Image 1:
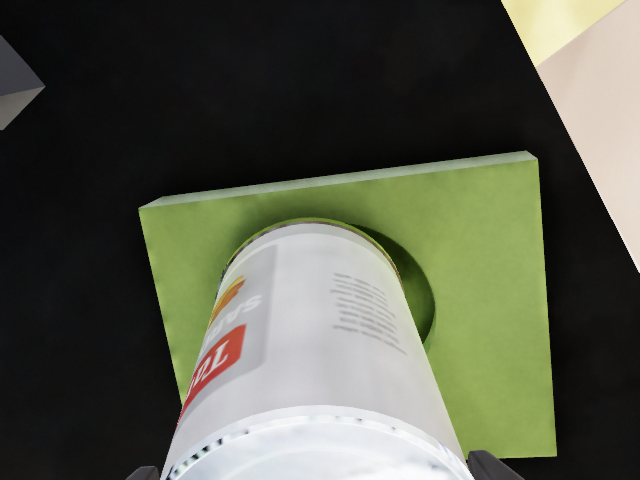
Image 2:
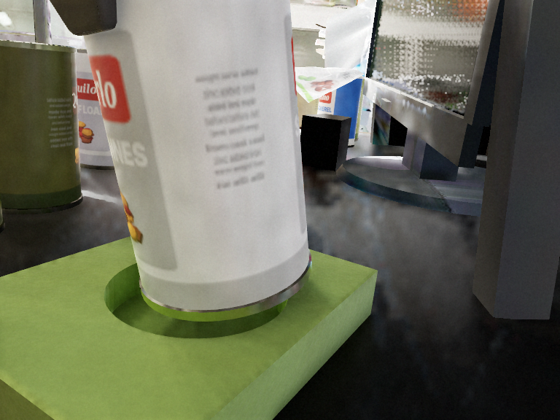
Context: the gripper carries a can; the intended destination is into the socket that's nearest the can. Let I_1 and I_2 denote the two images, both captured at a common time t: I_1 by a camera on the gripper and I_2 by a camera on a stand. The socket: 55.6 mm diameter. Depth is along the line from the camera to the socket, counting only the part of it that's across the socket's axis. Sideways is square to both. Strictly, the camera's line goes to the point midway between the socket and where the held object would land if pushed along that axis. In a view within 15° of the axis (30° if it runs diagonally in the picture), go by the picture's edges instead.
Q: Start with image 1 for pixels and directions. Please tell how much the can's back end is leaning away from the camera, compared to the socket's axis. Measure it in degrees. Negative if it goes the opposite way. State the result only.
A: 0.6
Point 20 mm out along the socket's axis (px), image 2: [201, 227]
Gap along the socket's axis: 5.4 mm
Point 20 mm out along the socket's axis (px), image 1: [329, 344]
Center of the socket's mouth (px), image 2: [199, 287]
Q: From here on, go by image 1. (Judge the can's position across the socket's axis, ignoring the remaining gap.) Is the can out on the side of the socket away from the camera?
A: No
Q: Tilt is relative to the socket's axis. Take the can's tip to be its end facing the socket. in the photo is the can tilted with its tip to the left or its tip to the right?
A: left
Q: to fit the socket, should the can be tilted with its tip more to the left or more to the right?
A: right
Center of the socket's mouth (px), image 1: [339, 315]
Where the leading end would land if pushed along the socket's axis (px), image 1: [313, 300]
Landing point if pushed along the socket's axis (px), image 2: [226, 285]
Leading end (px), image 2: [227, 270]
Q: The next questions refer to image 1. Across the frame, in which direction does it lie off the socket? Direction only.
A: left
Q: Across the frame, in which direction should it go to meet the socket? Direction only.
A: right
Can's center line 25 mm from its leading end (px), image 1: [311, 352]
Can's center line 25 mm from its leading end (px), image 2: [216, 196]
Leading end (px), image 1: [310, 307]
